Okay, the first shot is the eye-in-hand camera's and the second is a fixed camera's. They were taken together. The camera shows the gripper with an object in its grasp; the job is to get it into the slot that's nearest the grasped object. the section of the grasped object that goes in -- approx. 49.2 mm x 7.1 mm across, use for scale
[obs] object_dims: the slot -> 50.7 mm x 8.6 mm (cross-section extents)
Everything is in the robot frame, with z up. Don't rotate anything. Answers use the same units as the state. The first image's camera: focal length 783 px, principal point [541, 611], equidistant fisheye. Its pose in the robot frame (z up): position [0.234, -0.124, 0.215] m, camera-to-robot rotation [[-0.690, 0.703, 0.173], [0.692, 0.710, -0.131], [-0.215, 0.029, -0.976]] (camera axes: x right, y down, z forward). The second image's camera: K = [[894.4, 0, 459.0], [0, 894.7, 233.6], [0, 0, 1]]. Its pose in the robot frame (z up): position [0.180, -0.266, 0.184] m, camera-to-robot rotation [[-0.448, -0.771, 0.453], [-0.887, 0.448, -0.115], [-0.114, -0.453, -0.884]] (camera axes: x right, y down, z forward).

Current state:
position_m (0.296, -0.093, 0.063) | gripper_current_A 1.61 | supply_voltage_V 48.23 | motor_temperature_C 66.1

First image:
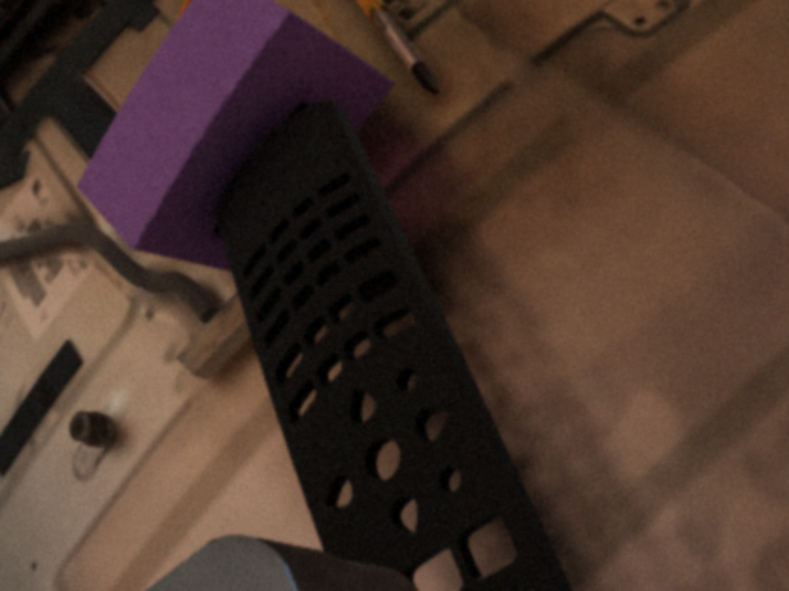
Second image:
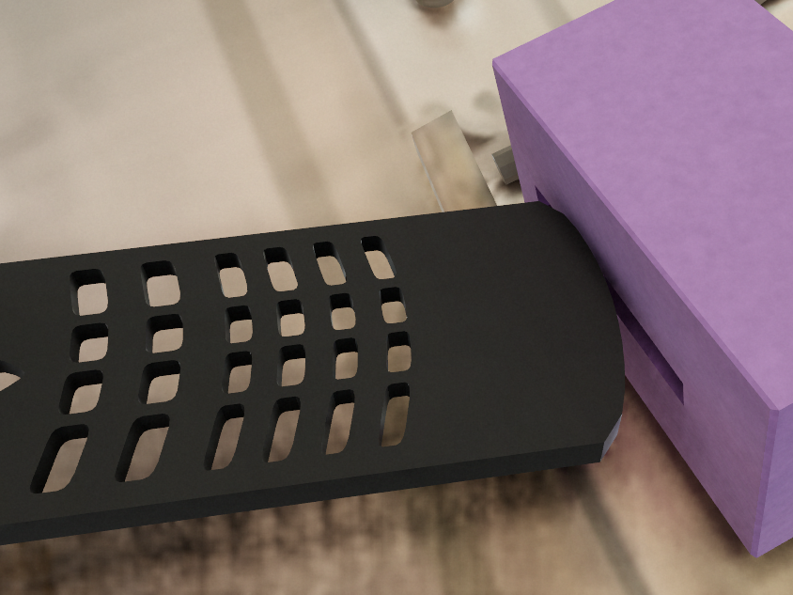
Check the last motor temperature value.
66.1 C

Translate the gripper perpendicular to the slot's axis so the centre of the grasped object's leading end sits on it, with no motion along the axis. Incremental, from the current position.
(0.008, 0.000, -0.008)
